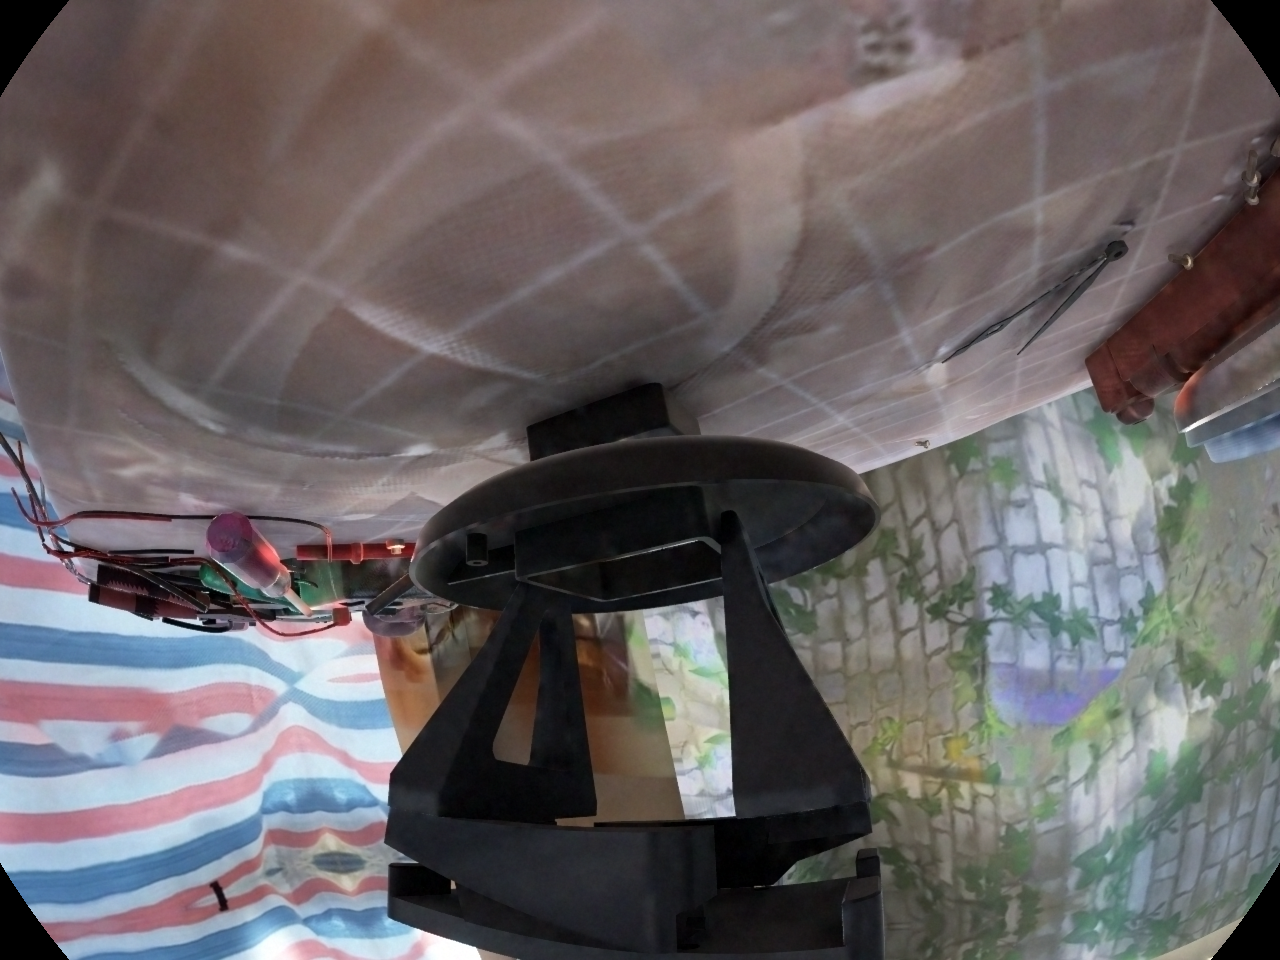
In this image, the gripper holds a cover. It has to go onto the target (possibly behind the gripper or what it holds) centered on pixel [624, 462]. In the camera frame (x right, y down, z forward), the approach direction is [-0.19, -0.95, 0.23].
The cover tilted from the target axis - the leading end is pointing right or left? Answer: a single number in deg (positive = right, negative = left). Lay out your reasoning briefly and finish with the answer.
Leading end at (635, 530)
10 mm back along its center line: (639, 563)
If it were straight, that would be at (642, 564)
The difference has a component of 2.3 px left
At about 3.52 px/mm, that's 2.3 / 3.52 = 0.7 mm
Its rear end leans asin(0.7 / 10) = 4° that way, so its leading end points right
So: 4
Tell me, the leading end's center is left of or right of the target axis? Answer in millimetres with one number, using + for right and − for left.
-0.6
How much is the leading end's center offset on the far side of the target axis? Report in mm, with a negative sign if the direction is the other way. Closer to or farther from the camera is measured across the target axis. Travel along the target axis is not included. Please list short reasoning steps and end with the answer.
Leading end at (635, 530), target at (624, 462)
Gap along the axis ≈ 24.5 mm
Pushed straight on, it lands at (620, 450)
Its miss has a component of 12.1 px closer to the camera
Scale that way ≈ 0.91 px/mm
Offset = 12.1 / 0.91 = 13.3 mm
So: -13.3
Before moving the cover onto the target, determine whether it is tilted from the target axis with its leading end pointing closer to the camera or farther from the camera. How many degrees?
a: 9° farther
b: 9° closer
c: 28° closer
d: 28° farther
a
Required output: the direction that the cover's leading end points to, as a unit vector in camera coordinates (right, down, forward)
[-0.12, -0.91, 0.39]
